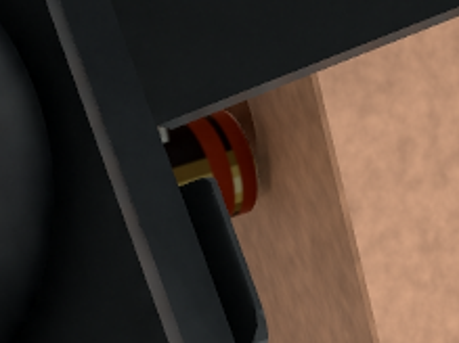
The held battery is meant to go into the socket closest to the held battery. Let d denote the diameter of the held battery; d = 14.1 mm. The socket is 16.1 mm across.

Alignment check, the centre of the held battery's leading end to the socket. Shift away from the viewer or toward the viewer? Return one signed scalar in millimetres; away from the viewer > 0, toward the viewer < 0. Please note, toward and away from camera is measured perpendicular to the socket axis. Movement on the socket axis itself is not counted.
3
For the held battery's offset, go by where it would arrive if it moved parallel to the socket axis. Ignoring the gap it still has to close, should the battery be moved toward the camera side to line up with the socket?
No
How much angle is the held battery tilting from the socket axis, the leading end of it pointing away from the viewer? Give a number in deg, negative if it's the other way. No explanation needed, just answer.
-1
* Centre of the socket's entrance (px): [227, 117]
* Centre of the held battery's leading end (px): [237, 158]
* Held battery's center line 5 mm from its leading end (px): [202, 169]
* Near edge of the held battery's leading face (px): [256, 153]
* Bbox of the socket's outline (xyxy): [199, 57, 256, 176]
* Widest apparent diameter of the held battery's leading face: 109 px
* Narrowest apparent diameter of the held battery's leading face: 39 px
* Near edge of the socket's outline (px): [250, 109]
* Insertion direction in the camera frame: [0.88, -0.31, 0.37]
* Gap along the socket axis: 2 mm
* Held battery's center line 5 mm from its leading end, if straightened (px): [203, 169]
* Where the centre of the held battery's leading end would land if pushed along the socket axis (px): [249, 155]
